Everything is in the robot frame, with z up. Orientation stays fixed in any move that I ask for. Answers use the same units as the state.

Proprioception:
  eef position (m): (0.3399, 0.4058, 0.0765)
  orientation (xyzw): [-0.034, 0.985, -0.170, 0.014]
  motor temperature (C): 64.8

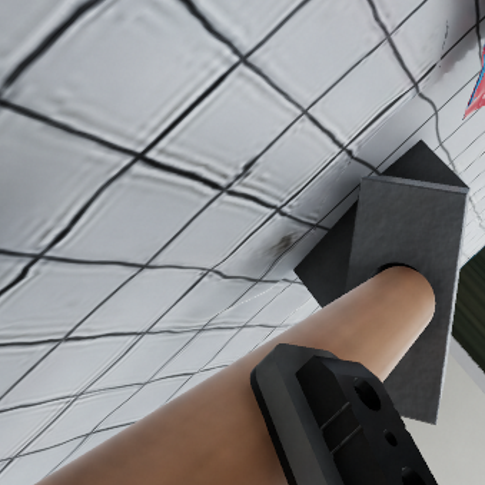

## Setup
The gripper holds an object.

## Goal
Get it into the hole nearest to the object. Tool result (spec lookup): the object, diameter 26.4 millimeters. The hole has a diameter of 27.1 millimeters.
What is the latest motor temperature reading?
64.8 C

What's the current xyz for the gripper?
(0.3399, 0.4058, 0.0765)
